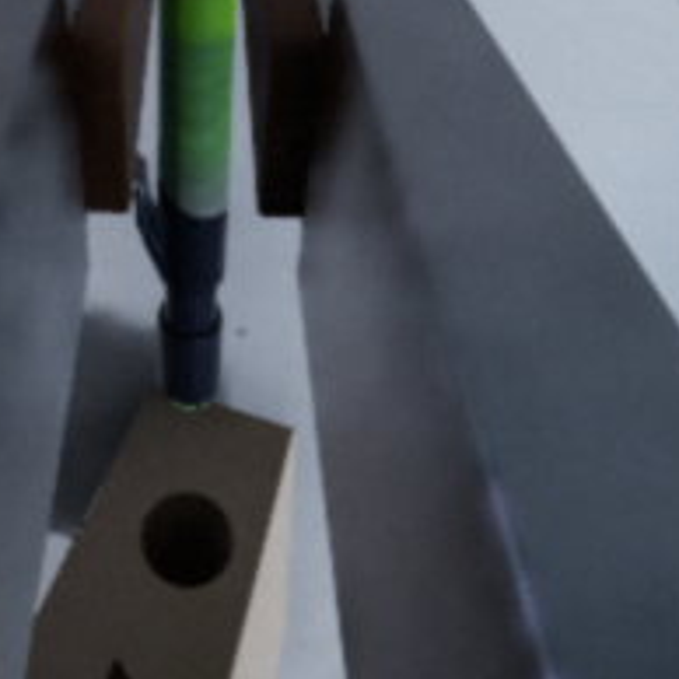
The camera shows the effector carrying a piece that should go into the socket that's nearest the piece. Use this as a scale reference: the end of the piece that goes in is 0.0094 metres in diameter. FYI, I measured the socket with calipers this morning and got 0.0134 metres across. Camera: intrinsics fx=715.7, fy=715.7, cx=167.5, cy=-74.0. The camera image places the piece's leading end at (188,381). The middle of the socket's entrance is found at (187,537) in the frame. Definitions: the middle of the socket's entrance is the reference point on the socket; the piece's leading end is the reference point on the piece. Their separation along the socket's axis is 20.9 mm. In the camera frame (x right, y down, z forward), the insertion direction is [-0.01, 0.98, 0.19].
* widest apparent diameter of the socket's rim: 96 px
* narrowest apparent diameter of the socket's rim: 92 px
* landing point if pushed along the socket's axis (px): (187,499)
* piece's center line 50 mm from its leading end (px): (195,77)
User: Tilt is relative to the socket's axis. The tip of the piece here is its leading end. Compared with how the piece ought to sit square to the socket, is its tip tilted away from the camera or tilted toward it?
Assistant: Away from the camera
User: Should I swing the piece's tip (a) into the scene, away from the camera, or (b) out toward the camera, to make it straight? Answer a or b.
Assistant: b
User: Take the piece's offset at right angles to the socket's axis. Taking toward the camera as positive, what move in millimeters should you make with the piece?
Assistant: 5.7 mm
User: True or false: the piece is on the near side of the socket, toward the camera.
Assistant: False
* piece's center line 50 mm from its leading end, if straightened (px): (193,61)
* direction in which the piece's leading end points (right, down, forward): [-0.01, 0.96, 0.29]
